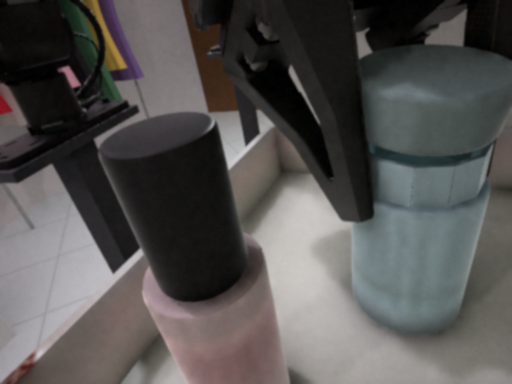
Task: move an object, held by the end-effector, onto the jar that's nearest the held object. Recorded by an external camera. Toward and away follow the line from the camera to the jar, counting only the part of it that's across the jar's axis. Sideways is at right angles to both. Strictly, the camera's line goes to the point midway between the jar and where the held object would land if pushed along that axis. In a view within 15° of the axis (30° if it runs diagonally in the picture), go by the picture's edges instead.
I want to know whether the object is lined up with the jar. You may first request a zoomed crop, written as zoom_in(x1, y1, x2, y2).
zoom_in(262, 0, 512, 250)
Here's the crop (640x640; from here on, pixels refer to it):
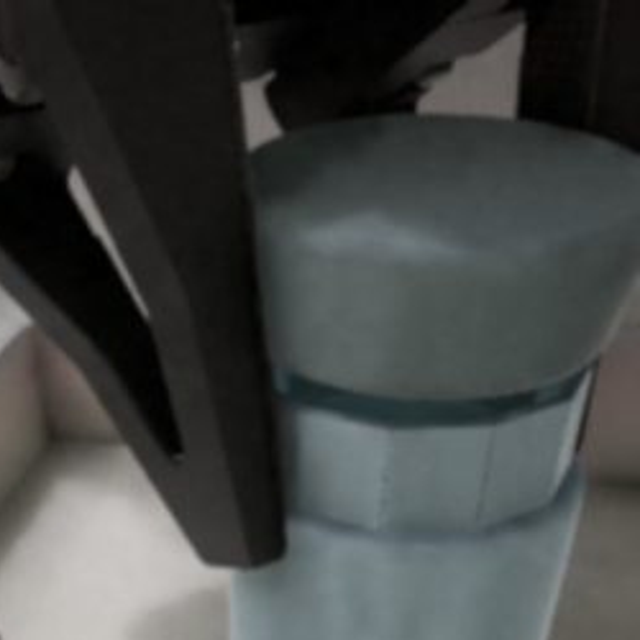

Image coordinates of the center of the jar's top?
[405, 356]

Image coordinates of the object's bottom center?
[398, 306]

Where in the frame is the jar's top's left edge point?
[246, 352]

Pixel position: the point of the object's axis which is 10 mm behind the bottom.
[416, 224]

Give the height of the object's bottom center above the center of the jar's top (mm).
4.8

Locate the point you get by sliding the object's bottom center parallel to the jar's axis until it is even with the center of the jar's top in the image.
[394, 344]

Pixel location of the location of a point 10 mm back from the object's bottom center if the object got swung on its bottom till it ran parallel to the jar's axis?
[407, 221]

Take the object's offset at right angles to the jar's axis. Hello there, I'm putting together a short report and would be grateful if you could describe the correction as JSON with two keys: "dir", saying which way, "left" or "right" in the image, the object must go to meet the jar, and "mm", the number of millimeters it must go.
{"dir": "right", "mm": 1.3}

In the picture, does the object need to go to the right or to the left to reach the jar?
It needs to go to the right.

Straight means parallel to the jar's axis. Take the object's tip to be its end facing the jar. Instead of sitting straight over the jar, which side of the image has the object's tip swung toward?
Left

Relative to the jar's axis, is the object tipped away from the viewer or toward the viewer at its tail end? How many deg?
6° toward

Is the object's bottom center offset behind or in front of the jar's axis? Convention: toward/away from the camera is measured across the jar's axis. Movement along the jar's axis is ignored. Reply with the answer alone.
Behind

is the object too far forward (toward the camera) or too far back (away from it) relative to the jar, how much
too far back, 3.4 mm
